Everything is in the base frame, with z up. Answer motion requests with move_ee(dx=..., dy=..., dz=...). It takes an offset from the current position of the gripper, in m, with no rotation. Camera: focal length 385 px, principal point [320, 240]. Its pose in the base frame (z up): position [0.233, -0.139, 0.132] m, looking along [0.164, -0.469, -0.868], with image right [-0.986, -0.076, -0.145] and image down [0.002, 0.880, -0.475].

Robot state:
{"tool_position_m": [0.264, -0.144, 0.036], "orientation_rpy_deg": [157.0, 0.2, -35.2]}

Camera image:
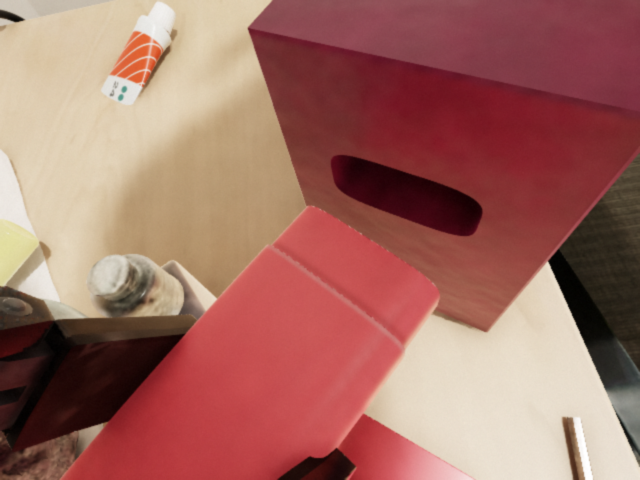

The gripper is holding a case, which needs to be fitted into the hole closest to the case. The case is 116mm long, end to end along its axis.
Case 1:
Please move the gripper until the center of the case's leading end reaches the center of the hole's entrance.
move_ee(dx=-0.008, dy=-0.018, dz=0.000)
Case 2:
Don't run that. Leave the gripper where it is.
move_ee(dx=0.000, dy=0.000, dz=0.000)
